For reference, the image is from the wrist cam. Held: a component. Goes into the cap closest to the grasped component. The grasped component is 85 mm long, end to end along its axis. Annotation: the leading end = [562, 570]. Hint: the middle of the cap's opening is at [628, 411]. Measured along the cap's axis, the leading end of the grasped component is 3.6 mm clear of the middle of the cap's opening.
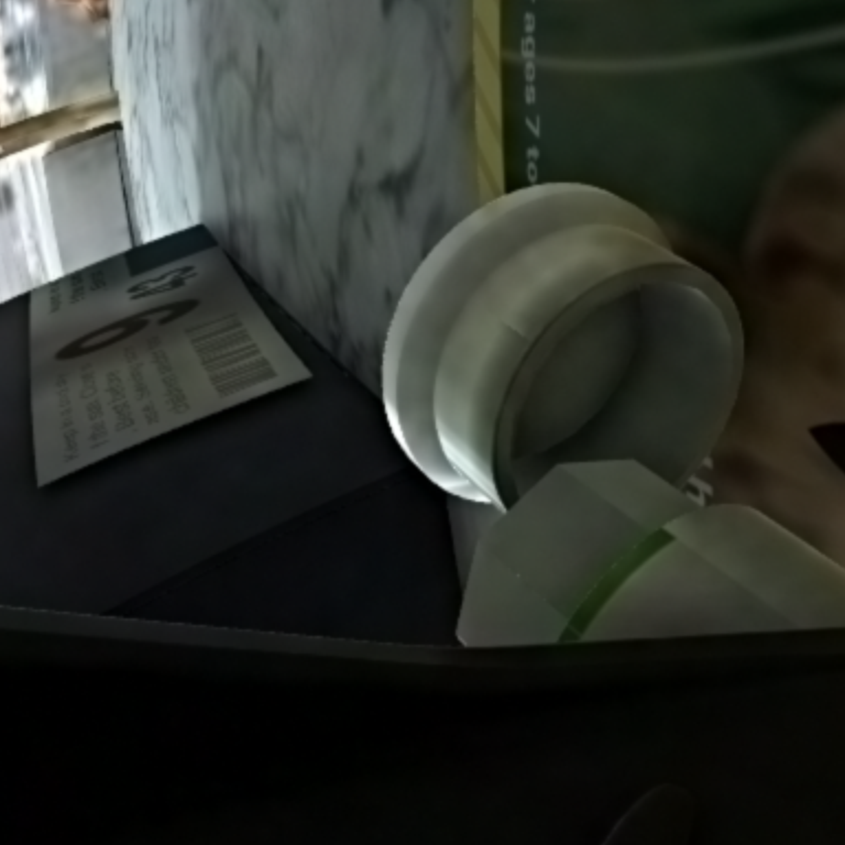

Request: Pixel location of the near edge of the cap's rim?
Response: [556, 337]

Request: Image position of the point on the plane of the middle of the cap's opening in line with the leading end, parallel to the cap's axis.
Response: [540, 550]

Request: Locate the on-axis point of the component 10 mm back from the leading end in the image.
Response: [633, 628]

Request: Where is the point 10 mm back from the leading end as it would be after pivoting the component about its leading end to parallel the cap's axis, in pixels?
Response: [628, 631]

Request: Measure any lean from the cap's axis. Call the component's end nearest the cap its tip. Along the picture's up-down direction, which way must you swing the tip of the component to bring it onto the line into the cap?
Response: Upward

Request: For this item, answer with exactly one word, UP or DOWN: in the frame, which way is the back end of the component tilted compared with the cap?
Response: UP

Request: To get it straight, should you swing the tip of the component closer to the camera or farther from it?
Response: farther

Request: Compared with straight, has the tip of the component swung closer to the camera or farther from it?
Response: closer
